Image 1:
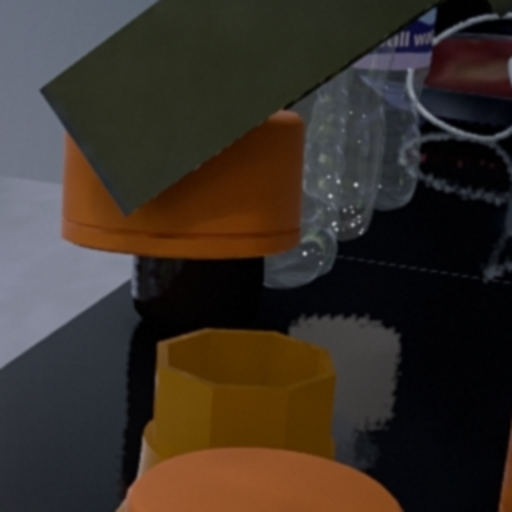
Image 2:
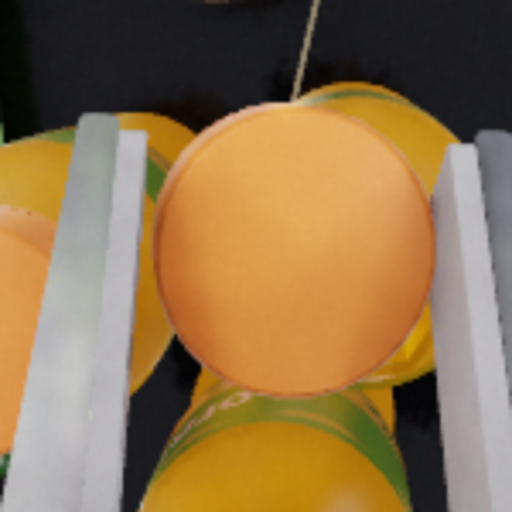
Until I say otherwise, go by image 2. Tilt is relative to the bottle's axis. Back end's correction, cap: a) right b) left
b
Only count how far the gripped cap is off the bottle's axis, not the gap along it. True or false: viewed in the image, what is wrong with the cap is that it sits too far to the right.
False
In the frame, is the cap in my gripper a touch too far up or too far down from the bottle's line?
up
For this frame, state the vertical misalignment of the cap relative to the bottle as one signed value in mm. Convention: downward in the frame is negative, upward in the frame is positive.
+9.4 mm
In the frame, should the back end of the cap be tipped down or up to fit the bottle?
down
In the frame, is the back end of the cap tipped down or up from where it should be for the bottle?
up
